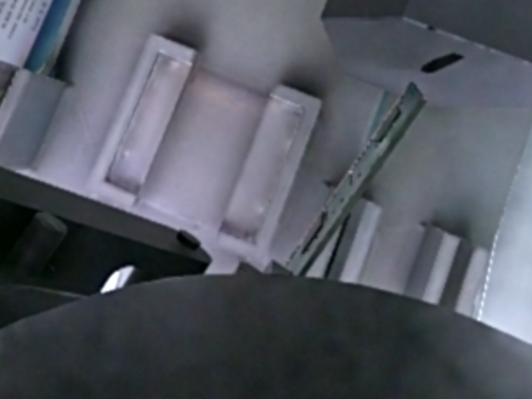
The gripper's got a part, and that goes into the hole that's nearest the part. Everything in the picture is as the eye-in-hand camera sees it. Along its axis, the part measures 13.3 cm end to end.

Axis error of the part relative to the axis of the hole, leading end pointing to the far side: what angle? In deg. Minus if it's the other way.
-14

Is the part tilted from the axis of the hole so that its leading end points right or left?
Right

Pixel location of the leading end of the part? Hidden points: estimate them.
(418, 89)

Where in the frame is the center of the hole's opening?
(438, 64)

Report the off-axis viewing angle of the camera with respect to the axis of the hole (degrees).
77

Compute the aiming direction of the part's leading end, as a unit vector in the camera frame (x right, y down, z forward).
[0.52, -0.84, -0.19]

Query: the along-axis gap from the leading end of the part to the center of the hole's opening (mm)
8.0

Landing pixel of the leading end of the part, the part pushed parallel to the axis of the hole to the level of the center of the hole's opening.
(428, 60)
